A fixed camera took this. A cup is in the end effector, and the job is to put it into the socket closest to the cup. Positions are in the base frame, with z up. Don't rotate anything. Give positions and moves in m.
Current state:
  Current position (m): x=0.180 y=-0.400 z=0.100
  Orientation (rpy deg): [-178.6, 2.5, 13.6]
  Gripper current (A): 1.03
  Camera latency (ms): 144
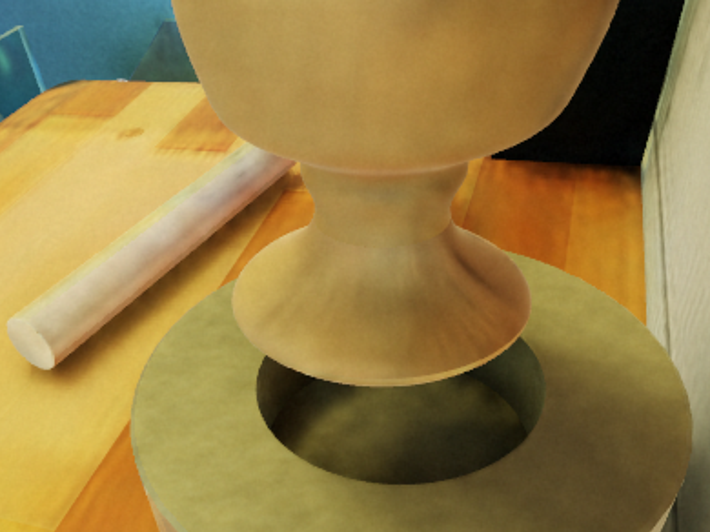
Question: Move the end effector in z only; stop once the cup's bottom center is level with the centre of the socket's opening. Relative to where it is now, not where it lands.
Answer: x=0.000 y=0.000 z=-0.011

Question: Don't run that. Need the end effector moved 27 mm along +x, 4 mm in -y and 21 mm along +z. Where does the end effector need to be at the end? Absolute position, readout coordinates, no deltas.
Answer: x=0.207 y=-0.404 z=0.121

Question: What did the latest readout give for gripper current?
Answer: 1.03 A
